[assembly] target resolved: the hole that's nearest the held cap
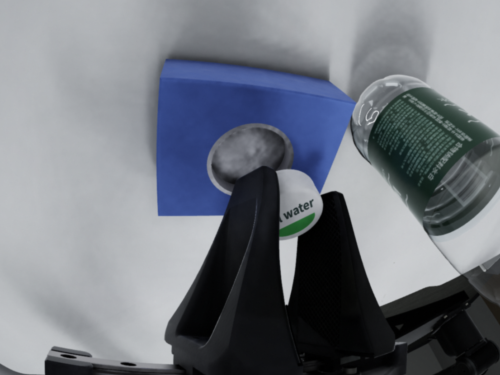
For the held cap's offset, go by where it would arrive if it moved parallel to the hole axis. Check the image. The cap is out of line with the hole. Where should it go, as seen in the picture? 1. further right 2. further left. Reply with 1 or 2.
2
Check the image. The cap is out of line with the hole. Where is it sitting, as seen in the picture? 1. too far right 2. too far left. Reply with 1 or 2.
1
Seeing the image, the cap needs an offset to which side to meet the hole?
The left
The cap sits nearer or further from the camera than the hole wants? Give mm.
Further, 12 mm.
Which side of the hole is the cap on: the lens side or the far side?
the far side
